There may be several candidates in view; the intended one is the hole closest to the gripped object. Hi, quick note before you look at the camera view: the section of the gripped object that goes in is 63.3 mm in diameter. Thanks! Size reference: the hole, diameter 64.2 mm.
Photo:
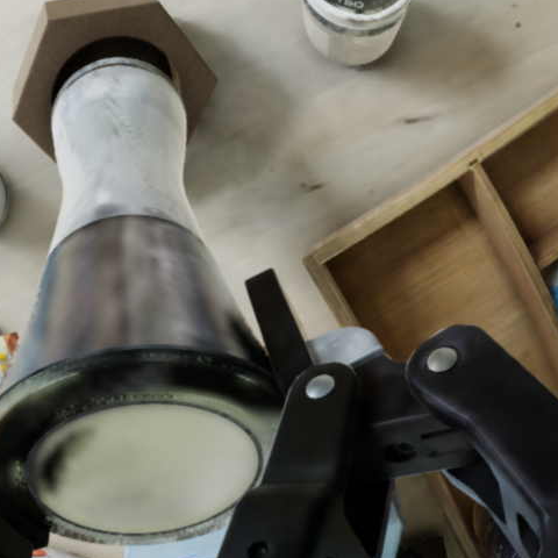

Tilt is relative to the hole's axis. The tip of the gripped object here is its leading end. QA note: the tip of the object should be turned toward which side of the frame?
Left
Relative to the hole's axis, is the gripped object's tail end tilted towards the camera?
yes
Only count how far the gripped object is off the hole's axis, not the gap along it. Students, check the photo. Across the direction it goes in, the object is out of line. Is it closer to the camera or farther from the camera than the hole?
Farther
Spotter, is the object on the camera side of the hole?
No
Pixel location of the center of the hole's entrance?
[116, 99]
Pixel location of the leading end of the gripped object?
[118, 122]
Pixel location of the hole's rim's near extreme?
[93, 41]
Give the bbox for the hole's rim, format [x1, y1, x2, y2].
[51, 36, 180, 157]
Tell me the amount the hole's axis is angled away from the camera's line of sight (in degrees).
23 degrees
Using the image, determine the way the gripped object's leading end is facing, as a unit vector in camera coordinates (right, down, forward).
[-0.08, -0.48, 0.87]
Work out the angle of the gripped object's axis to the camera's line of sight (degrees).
20 degrees
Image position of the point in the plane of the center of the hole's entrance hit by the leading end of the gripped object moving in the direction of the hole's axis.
[113, 109]
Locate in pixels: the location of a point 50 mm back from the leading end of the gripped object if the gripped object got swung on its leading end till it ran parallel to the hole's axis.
[139, 174]
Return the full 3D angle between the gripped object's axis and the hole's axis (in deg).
9 degrees
